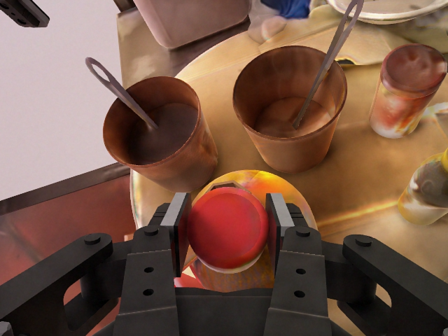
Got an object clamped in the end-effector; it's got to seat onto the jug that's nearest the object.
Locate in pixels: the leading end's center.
[228, 235]
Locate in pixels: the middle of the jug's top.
[225, 206]
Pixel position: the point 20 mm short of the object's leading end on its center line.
[228, 225]
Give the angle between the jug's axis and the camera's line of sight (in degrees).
22 deg
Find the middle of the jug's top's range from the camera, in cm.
17.4 cm
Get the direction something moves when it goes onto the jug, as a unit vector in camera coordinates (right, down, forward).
[0.24, 0.39, 0.89]
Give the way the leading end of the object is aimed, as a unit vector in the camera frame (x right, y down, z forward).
[0.02, 0.39, 0.92]
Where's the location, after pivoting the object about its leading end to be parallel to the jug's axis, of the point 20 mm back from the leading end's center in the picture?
[218, 225]
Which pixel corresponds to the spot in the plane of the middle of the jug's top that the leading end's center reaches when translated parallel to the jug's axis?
[231, 238]
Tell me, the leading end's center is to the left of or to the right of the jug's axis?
right
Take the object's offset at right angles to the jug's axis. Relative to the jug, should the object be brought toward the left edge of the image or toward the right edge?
It should be brought toward the left edge.
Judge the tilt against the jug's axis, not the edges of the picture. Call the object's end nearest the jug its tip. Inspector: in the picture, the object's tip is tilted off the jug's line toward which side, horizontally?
Left
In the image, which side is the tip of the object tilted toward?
Left
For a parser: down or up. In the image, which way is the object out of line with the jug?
down
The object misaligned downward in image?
Yes
